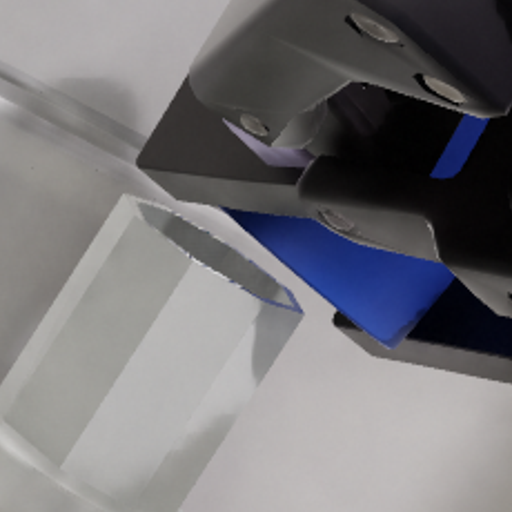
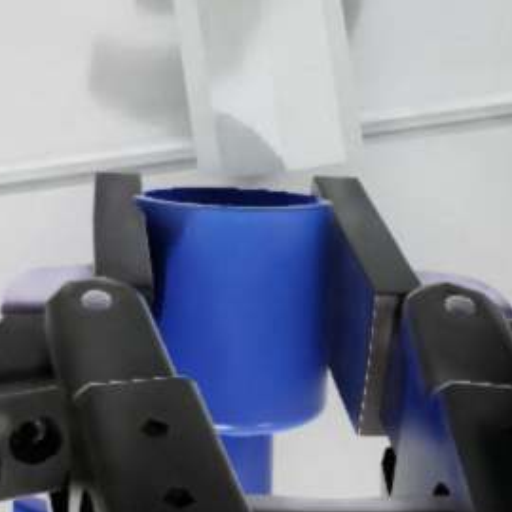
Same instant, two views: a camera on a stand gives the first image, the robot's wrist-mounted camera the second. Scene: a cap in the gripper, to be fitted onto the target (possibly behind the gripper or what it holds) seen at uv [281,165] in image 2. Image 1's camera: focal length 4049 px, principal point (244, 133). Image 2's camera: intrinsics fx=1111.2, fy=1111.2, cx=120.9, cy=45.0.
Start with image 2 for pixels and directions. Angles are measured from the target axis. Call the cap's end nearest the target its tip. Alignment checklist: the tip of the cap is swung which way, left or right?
right

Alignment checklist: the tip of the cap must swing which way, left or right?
left

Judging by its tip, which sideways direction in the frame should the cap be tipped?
Left

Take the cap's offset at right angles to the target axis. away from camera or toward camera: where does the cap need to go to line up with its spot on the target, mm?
away from camera, 3.5 mm

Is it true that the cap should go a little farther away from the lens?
Yes

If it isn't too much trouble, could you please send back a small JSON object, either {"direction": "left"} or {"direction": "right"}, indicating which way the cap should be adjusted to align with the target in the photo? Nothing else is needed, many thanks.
{"direction": "right"}
